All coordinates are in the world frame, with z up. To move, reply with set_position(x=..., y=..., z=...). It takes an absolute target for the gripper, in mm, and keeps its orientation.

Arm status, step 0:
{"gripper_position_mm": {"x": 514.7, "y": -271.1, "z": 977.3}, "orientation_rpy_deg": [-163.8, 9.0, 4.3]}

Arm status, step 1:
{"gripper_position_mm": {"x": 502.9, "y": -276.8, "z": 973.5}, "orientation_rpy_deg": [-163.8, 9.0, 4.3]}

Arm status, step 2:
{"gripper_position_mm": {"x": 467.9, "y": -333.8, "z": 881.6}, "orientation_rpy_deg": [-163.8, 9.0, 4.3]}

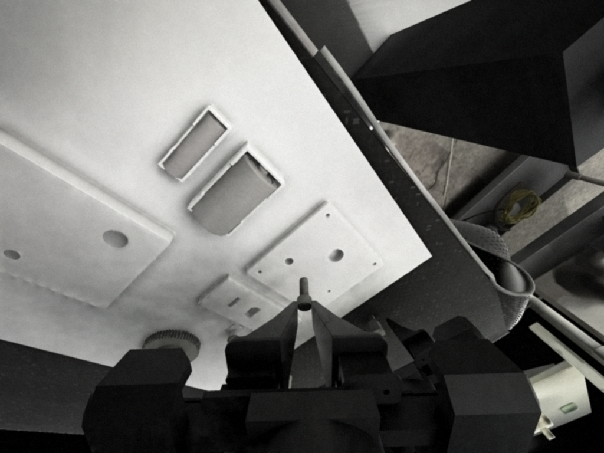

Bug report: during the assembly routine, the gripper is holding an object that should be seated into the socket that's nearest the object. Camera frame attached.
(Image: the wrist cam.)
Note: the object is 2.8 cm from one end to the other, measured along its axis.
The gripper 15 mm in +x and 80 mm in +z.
set_position(x=482.9, y=-333.8, z=961.6)
